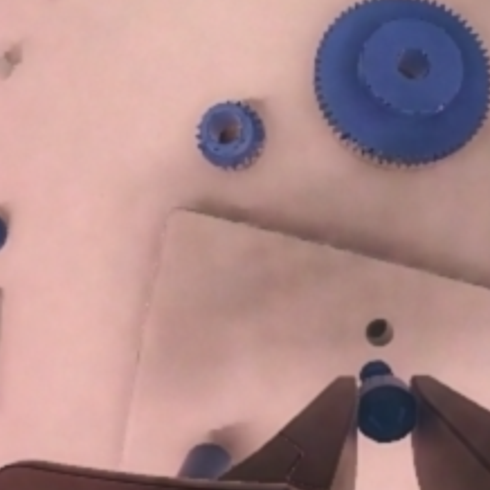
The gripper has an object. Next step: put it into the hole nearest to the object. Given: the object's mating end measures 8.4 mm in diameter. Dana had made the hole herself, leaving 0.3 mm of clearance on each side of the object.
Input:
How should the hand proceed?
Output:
Swing the object's back end 3 deg to the right, pivoting on its leading end. Shift the object 6.1 mm to the right and 4.4 mm toward the top of the picture. Then slide it straight in.
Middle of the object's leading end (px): (375, 375)
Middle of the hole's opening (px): (379, 332)
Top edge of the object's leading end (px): (376, 359)
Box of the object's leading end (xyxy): [359, 359, 391, 390]
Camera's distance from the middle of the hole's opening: 16.2 cm
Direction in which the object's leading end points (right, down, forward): [-0.01, -0.08, 1.00]

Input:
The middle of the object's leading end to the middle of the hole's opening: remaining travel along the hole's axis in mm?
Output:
Hard to tell when looking along the axis: about 31 to 48 mm. A look from the side would settle it.
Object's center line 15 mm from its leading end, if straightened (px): (385, 392)
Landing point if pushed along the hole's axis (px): (360, 346)
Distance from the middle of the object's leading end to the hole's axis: 7.5 mm
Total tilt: 4 deg
